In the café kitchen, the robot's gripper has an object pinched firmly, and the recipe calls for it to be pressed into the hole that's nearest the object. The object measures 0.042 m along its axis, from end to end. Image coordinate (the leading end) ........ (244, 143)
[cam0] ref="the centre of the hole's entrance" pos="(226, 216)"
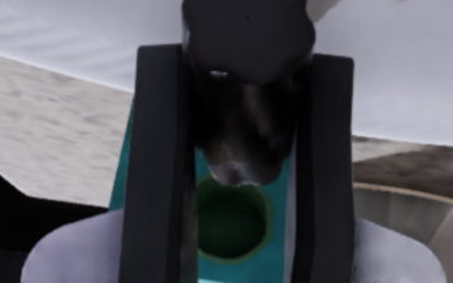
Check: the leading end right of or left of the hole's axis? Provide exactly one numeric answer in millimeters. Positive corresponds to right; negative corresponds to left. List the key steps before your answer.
Leading end at (244, 143), hole at (226, 216)
Gap along the axis ≈ 37.9 mm
Pushed straight in, it lands at (247, 196)
Its miss has a component of 21.1 px right
Scale that way ≈ 4.93 px/mm
Offset = 21.1 / 4.93 = 4.3 mm
=> 4.3
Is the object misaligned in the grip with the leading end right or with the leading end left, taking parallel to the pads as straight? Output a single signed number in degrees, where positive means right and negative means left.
2
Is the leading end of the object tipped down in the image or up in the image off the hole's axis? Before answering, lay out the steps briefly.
Leading end at (244, 143)
30 mm back along its center line: (241, 62)
If it were straight, that would be at (239, 76)
The difference has a component of 14.1 px up in the image
At about 7.3 px/mm, that's 14.1 / 7.3 = 1.9 mm
Its tail end leans asin(1.9 / 30) = 4° that way, so its leading end points down in the image
=> Down
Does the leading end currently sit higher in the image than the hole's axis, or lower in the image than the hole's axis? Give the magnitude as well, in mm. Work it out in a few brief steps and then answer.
Leading end at (244, 143), hole at (226, 216)
Gap along the axis ≈ 37.9 mm
Pushed straight in, it lands at (247, 196)
Its miss has a component of 19.7 px up in the image
Scale that way ≈ 4.86 px/mm
Offset = 19.7 / 4.86 = 4.1 mm
=> Higher, 4.1 mm
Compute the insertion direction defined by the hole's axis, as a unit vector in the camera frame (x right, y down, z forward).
[-0.02, 0.34, 0.94]
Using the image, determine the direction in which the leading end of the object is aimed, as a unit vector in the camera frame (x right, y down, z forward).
[-0.03, 0.40, 0.92]
